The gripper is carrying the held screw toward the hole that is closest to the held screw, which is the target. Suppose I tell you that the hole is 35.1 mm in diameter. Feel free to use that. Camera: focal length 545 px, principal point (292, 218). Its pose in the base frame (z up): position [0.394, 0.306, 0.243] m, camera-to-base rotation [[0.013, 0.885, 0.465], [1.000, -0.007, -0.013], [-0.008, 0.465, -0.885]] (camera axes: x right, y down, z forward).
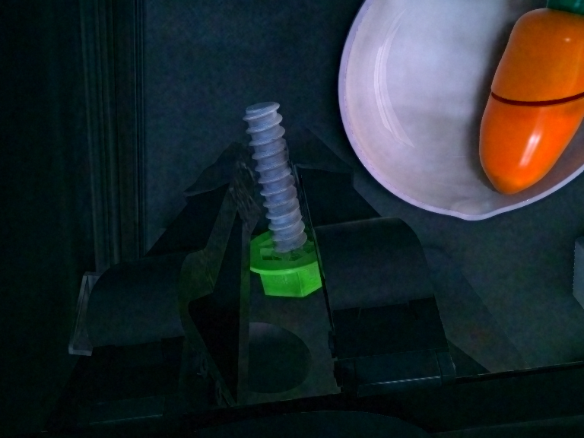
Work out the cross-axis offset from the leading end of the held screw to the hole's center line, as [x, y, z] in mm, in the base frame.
[-1.4, -7.5, 9.1]
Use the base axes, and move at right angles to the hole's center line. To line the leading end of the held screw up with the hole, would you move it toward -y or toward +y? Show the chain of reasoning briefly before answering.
Move to the right ≈ -6.7 mm, along [0.18, 0.98, 0.09]
Move away from the viewer ≈ -9.7 mm, along [0.02, 0.09, -1.00]
y: -6.7 × 0.98 + -9.7 × 0.09 = -7.4 mm
=> -y
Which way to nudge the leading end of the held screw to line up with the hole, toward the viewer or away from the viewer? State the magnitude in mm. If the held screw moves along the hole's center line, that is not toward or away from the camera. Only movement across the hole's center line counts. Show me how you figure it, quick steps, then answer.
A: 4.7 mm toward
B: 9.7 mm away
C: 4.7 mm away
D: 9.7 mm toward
Leading end at (297, 277), hole at (262, 355)
Gap along the axis ≈ 27.8 mm
Pushed straight in, it lands at (284, 340)
Its miss has a component of 18.4 px away from the viewer
Scale that way ≈ 1.89 px/mm
Offset = 18.4 / 1.89 = 9.7 mm
=> D
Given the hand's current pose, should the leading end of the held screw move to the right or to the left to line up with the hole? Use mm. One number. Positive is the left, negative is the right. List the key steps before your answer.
Leading end at (297, 277), hole at (262, 355)
Gap along the axis ≈ 27.8 mm
Pushed straight in, it lands at (284, 340)
Its miss has a component of 18.9 px to the right
Scale that way ≈ 2.82 px/mm
Offset = 18.9 / 2.82 = 6.7 mm
=> 6.7
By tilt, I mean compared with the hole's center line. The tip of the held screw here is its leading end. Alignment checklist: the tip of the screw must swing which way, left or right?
left
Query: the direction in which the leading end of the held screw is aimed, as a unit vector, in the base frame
[0.98, 0.18, 0.07]
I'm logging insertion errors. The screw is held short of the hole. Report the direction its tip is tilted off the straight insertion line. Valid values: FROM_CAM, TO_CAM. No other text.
TO_CAM
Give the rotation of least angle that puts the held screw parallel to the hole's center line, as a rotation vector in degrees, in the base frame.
[1, 4, -21]
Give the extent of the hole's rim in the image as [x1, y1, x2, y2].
[211, 322, 312, 393]
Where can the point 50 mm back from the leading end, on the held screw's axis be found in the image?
(266, 136)
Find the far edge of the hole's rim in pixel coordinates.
(269, 323)
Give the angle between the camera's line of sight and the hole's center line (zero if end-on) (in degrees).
48°
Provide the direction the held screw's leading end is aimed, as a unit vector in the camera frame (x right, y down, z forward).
[0.19, 0.90, 0.39]
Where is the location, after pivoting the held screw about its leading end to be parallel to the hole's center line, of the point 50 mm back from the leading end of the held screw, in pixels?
(326, 139)
